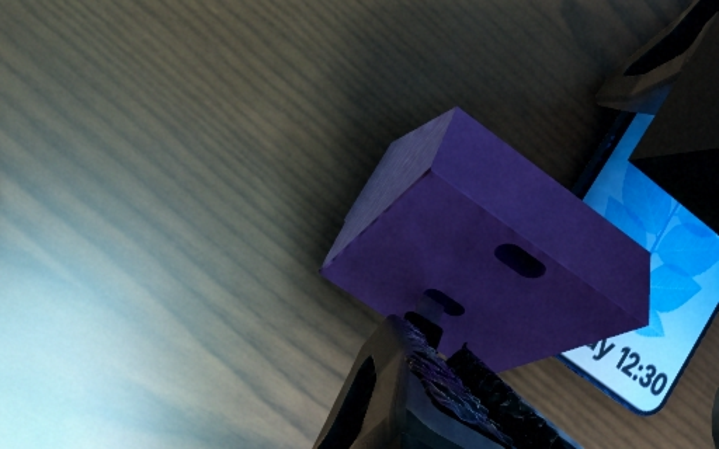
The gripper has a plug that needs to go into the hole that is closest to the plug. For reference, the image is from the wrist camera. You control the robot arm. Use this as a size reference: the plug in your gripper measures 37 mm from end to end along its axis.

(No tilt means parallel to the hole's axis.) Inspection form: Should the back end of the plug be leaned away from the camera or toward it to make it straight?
The back end should be leaned 10° toward the camera.
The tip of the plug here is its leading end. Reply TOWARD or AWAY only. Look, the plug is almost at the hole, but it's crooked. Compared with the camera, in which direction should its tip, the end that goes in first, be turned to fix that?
AWAY
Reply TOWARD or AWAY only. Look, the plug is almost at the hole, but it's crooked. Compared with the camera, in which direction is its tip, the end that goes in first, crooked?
TOWARD
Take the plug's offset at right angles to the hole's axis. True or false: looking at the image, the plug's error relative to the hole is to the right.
False
